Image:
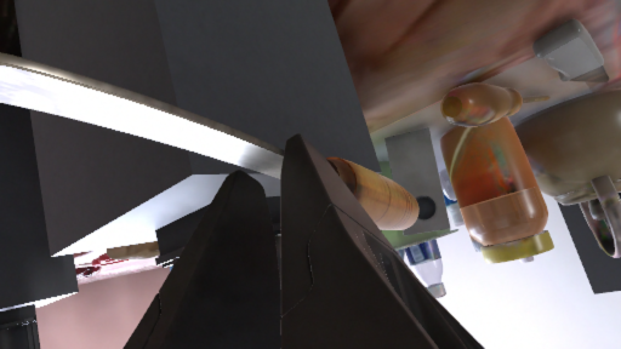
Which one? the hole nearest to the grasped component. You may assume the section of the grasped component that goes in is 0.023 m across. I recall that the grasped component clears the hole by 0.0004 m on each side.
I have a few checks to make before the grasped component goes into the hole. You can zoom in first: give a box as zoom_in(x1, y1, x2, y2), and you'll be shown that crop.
zoom_in(340, 140, 480, 280)
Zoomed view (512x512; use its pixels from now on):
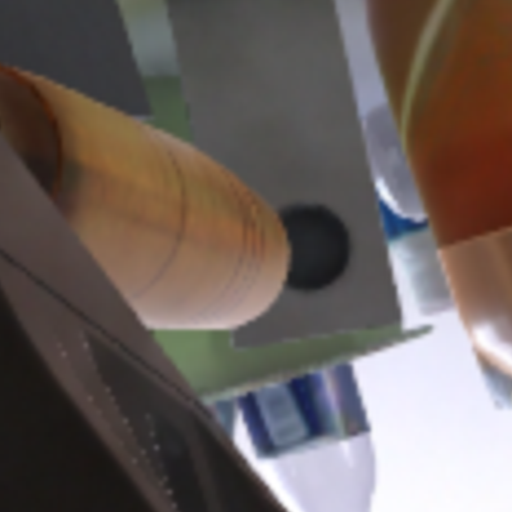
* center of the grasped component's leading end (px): [216, 255]
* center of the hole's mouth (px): [304, 246]
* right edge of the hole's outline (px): [351, 246]
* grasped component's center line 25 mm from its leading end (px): [161, 235]
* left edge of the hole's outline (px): [258, 246]
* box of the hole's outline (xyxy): [258, 201, 351, 291]
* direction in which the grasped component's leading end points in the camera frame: [0.47, 0.18, 0.87]

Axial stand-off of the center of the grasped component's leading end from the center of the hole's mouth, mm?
Hard to tell when looking along the axis: roughly 172 to 214 mm. A side view would help.
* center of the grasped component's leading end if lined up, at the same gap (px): [230, 203]
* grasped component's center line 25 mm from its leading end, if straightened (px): [194, 250]
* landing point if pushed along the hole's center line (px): [296, 274]

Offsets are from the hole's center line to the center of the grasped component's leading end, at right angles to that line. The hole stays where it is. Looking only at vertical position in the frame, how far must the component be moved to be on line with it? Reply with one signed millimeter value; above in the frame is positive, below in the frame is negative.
+7.3 mm

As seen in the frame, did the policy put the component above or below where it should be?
Below

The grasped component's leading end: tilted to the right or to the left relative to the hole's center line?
right

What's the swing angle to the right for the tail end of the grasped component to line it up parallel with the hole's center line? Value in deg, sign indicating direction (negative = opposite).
+9.7

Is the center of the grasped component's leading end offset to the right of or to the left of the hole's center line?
left

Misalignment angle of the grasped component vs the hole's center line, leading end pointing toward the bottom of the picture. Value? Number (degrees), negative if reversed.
+4.4

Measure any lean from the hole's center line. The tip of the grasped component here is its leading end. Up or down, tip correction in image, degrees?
Up 4.4°
